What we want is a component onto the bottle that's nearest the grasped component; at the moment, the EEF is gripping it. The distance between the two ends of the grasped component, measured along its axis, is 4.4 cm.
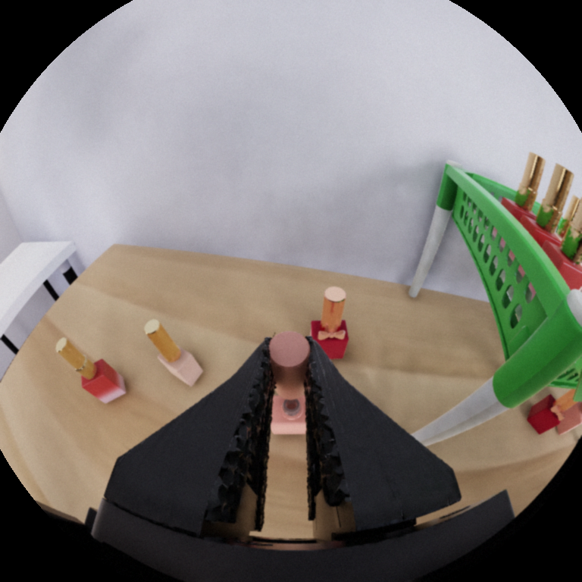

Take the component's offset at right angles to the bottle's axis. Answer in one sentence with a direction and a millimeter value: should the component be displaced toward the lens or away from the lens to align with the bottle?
It should be displaced 3 mm toward the lens.
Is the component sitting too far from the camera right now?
Yes
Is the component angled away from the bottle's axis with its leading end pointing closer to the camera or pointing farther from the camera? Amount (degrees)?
farther, 5.9 degrees
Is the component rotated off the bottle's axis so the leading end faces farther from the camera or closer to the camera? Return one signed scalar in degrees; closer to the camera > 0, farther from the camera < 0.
-5.9
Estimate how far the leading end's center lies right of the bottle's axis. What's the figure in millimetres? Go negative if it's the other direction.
1
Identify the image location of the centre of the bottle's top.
(291, 404)
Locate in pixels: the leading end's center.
(290, 384)
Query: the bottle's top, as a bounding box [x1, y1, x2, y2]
[283, 397, 299, 412]
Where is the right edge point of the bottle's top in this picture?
(299, 403)
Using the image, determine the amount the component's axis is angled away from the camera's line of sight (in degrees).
16.9 degrees
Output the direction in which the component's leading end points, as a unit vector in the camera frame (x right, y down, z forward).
[0.01, 0.65, 0.76]
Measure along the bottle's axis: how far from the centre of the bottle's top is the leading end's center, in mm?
26 mm
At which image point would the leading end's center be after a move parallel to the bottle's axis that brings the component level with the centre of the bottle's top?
(292, 399)
